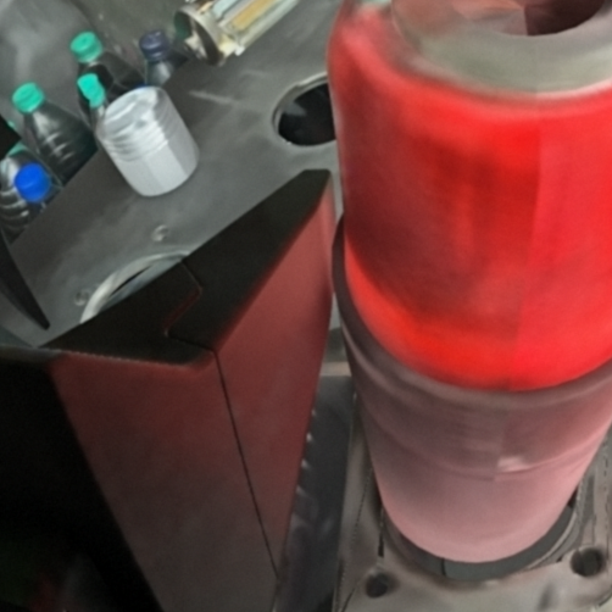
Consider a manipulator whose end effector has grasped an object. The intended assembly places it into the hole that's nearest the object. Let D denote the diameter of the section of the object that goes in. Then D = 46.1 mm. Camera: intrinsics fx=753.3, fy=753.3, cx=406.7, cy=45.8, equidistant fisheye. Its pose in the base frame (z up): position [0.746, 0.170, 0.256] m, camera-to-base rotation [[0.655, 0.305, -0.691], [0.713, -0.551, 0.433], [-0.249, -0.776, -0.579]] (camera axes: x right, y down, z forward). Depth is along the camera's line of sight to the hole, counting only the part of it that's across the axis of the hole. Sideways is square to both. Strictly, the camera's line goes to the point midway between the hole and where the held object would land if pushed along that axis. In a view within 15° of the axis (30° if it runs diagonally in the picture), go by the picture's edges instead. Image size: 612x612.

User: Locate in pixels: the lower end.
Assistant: [474, 472]
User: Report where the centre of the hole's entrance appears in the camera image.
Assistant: [478, 490]
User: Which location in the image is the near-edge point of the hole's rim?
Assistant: [523, 568]
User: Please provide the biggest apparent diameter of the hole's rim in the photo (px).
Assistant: 192 px
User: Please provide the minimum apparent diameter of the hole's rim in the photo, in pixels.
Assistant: 170 px
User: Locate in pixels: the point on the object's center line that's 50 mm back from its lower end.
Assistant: [486, 389]
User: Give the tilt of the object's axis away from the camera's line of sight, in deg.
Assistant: 19 deg
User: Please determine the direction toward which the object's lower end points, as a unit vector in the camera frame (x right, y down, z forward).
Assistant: [0.03, 0.77, 0.63]
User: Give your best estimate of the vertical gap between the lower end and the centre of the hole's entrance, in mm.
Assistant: 8.1 mm
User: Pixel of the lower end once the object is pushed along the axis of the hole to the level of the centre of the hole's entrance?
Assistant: [480, 482]
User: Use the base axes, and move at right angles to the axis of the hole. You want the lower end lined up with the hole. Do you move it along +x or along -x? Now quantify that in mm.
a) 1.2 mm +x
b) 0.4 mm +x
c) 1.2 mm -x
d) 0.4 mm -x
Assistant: a
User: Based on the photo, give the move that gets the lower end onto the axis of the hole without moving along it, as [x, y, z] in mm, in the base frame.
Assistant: [1.2, -1.8, 0.0]
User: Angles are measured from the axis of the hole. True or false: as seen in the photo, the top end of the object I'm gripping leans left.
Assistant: False
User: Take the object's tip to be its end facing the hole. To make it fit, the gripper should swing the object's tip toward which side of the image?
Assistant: Right
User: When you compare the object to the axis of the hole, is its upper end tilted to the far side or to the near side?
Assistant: near side
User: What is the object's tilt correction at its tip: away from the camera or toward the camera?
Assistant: The tip needs 7° toward the camera.
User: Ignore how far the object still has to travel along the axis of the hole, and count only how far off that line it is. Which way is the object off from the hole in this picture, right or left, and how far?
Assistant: Right, 1.3 mm
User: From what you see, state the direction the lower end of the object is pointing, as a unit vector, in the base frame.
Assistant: [-0.18, -0.13, -0.98]
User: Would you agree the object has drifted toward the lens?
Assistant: No
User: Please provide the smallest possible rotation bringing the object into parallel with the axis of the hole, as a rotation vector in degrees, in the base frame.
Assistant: [8, -10, 0]
